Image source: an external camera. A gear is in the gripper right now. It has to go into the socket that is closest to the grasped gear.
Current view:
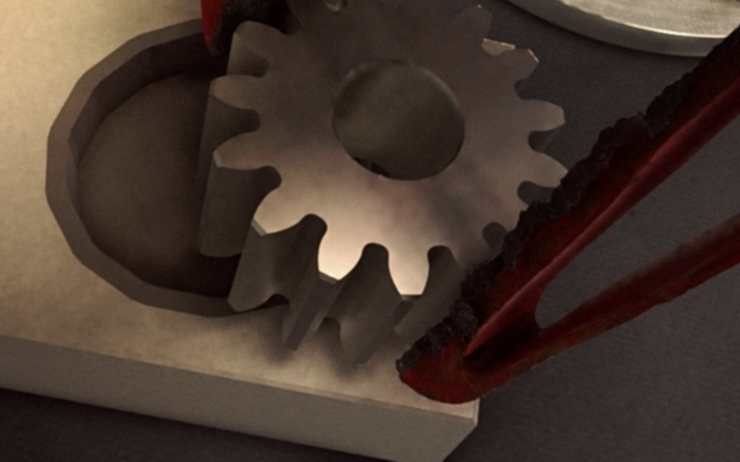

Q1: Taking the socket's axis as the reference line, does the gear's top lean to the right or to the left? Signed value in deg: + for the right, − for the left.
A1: 6
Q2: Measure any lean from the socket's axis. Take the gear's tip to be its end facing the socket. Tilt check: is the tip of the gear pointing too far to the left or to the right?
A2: left
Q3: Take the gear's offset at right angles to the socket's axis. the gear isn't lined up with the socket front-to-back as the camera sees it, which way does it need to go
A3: back, away from the camera
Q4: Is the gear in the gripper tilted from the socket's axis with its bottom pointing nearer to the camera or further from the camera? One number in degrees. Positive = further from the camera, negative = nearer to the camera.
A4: 1
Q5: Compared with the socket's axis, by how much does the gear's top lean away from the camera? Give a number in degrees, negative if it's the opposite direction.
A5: -1
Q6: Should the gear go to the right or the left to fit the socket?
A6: It should go to the left.
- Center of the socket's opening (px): (224, 152)
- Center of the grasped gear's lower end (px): (352, 207)
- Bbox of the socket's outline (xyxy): [66, 33, 371, 297]
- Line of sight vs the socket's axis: 29 degrees
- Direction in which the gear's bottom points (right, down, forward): [-0.27, 0.51, 0.82]
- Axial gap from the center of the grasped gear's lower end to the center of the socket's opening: 8.1 mm
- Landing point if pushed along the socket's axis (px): (346, 232)
